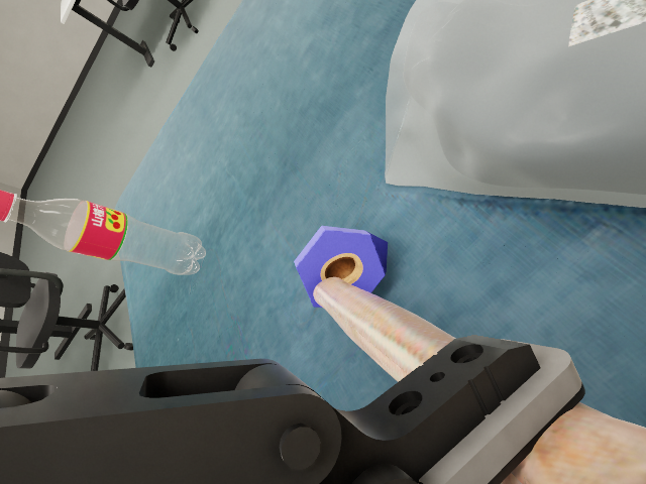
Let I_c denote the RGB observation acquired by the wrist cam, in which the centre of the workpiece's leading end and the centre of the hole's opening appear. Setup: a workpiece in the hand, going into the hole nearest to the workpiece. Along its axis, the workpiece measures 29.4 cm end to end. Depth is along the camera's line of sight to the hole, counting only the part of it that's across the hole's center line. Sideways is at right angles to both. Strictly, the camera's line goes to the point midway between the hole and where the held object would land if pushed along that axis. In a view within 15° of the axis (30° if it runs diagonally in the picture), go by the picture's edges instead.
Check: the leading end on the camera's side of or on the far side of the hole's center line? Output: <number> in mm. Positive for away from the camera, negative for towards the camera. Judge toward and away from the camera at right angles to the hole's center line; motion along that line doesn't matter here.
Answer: 7.6
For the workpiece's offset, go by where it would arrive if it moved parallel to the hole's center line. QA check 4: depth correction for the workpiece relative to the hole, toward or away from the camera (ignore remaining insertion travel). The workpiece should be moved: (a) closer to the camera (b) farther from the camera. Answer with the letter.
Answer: a
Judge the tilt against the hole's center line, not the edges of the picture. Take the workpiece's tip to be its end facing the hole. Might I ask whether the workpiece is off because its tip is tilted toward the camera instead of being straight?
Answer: No
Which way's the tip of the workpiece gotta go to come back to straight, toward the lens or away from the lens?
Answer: Toward
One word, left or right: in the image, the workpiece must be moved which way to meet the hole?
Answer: right
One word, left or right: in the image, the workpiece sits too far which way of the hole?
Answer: left
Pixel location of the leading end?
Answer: (329, 291)
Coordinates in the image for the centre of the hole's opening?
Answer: (341, 271)
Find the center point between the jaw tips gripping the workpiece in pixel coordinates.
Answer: (537, 428)
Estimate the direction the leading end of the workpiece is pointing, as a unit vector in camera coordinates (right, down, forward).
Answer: [-0.16, 0.00, 0.99]
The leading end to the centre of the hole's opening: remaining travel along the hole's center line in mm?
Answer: 4.1 mm
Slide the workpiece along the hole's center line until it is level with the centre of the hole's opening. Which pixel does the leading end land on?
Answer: (328, 289)
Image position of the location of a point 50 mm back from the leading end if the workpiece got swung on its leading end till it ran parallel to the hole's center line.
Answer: (343, 317)
